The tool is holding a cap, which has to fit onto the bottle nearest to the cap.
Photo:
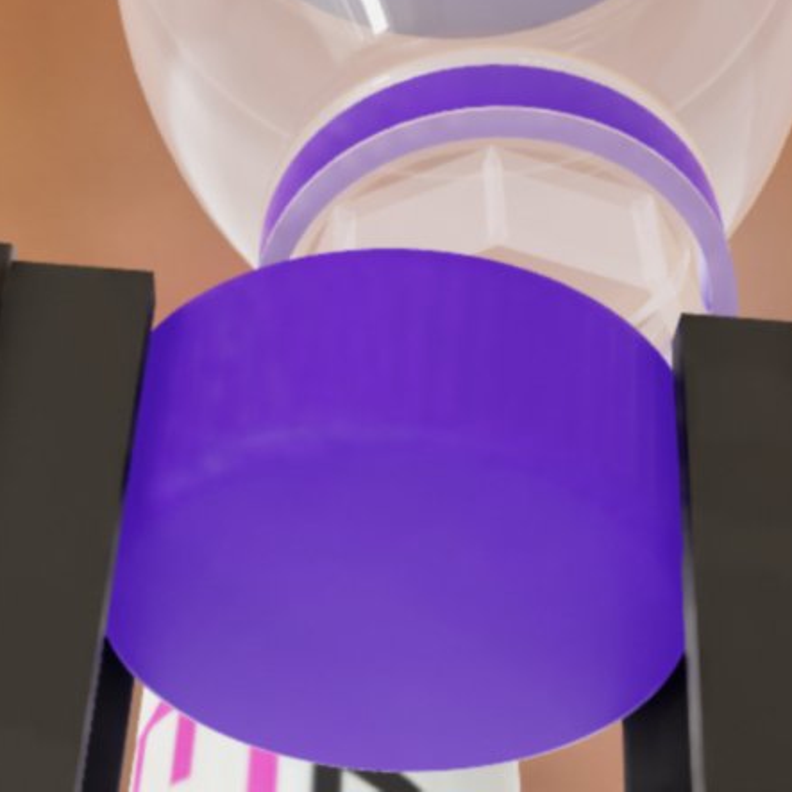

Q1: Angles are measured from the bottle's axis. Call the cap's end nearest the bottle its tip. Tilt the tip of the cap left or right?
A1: Left
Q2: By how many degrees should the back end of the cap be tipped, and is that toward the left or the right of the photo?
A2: 3°, toward the right.
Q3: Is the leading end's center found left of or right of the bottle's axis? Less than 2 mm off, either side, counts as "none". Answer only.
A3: left
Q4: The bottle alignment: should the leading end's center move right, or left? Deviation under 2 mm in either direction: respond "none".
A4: right
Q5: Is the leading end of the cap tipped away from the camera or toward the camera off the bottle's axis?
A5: toward
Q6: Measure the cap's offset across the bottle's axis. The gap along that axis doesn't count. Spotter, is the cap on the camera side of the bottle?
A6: Yes
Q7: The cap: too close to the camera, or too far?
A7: Too close
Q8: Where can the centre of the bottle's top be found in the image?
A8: (501,409)
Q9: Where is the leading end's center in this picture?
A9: (401,445)
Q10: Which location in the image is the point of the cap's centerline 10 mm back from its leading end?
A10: (394,597)
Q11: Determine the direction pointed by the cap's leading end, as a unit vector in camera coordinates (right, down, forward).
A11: [0.03, -0.67, 0.74]
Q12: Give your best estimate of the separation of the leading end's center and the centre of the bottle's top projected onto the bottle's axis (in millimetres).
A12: 6.9 mm
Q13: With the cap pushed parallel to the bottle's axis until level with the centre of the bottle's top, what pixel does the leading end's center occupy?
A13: (401,366)
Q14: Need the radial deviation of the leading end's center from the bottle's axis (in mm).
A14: 6.9 mm
